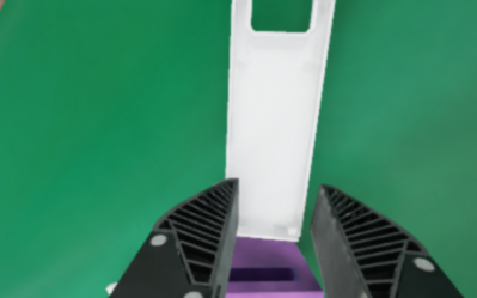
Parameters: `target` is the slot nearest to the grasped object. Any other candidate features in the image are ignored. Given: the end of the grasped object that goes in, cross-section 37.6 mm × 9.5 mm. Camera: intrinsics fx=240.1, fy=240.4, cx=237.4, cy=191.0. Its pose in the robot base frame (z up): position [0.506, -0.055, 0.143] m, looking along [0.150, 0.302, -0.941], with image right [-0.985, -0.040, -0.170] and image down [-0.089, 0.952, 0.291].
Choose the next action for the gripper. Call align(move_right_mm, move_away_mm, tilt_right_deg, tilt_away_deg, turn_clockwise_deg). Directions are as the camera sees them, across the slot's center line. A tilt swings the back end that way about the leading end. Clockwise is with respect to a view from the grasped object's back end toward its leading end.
align(-0.1, 0.0, -1, 0, -10)

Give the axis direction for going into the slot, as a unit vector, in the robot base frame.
[0.00, 1.00, 0.00]

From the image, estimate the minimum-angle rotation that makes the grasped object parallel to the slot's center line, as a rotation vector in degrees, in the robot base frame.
[0, 0, 1]

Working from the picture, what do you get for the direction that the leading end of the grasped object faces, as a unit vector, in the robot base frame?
[0.01, 1.00, -0.01]
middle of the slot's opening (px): (258, 274)
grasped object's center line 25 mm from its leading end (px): (265, 185)
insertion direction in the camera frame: [-0.04, 0.95, 0.30]
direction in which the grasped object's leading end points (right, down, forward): [-0.05, 0.95, 0.31]
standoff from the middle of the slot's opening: 24 mm
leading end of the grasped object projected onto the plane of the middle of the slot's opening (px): (258, 274)
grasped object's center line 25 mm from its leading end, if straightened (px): (265, 185)
